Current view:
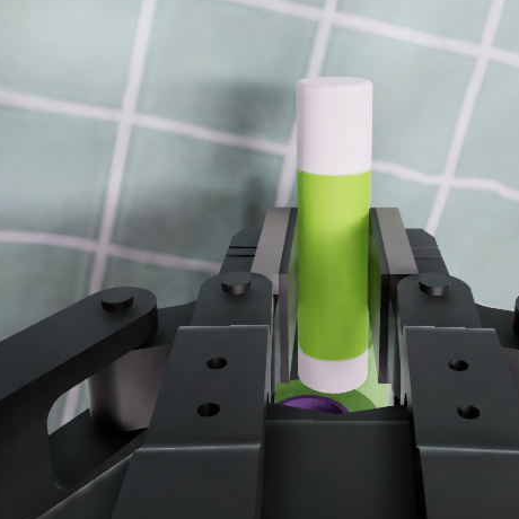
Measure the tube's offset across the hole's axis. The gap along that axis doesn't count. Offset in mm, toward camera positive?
-6.9 mm
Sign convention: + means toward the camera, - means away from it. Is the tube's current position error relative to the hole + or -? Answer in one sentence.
The error is -.
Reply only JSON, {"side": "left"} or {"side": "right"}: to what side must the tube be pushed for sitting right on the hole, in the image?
{"side": "left"}
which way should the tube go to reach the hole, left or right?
left
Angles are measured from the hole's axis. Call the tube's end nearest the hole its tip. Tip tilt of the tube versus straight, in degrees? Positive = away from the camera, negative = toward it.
-2°
